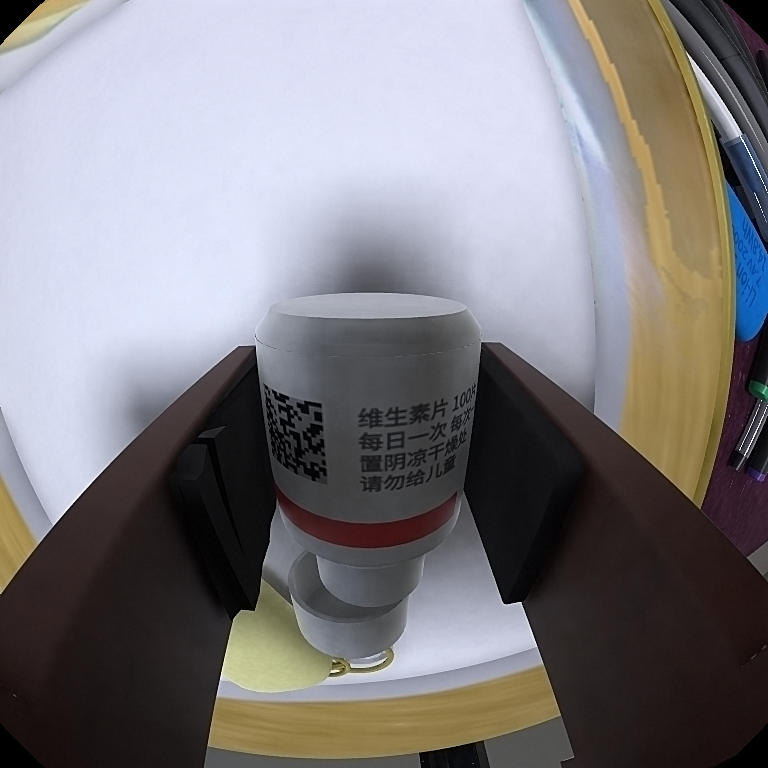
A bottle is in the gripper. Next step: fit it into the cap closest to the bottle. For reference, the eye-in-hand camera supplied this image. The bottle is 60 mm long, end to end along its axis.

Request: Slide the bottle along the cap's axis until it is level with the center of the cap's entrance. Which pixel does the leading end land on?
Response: [371, 577]
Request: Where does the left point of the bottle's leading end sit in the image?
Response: [318, 566]
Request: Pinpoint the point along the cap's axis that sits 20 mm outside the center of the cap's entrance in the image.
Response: [344, 513]
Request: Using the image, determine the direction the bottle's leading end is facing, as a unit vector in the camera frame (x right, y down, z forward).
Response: [-0.01, 0.94, 0.35]
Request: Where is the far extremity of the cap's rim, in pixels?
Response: [348, 539]
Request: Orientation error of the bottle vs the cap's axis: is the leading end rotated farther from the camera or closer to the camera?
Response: Farther
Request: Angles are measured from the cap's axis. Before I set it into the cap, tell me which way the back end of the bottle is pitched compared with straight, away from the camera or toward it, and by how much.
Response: Toward the camera by 4.1°
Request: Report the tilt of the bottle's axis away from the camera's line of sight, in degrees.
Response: 40.1 deg
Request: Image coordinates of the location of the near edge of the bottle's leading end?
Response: [374, 607]
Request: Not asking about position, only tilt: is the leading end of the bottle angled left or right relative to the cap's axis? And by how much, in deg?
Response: Right, 0.1 deg
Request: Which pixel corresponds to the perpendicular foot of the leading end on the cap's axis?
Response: [347, 562]
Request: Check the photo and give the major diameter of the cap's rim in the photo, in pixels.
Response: 112 px
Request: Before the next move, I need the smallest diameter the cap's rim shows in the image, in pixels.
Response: 79 px
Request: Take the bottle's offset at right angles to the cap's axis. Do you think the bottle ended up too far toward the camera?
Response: Yes
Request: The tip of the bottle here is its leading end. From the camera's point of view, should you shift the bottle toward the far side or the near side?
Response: The far side
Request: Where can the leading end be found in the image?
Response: [370, 565]
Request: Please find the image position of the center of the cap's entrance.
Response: [348, 575]
